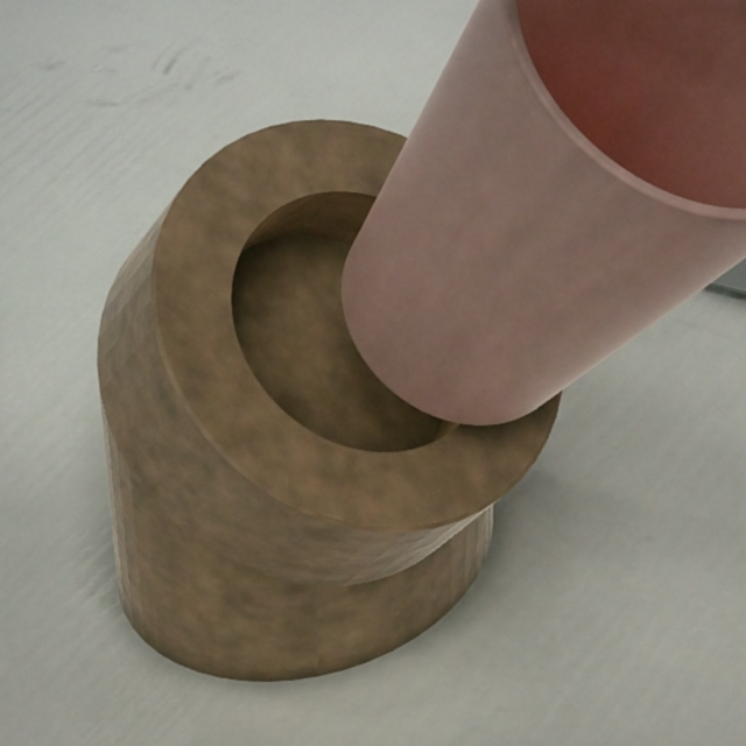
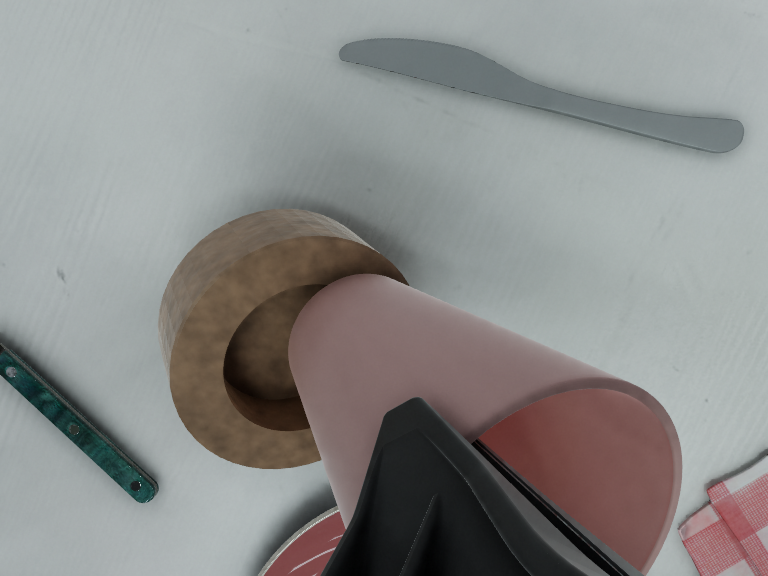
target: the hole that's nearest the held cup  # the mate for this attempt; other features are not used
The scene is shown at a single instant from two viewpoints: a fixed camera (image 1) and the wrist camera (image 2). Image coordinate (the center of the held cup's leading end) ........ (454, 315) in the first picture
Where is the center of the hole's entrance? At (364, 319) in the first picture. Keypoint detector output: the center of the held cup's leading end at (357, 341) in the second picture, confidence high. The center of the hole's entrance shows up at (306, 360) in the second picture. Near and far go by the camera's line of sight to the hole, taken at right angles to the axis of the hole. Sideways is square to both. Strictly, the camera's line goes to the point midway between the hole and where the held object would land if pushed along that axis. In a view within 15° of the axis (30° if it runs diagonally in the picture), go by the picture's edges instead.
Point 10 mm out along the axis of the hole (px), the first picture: (380, 303)
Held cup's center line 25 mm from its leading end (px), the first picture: (496, 267)
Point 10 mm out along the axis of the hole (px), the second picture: (314, 372)
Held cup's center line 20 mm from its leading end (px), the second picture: (375, 360)
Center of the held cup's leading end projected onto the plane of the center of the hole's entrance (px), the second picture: (353, 337)
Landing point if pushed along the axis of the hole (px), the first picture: (447, 322)
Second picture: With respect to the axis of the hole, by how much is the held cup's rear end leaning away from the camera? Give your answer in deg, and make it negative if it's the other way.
-4
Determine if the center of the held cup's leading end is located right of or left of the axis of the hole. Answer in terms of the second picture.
Right
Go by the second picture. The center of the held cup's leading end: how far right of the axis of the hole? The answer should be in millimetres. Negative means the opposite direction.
21.8
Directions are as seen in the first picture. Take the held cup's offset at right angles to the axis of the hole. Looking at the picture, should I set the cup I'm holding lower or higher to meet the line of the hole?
higher
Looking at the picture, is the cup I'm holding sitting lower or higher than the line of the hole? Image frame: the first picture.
lower
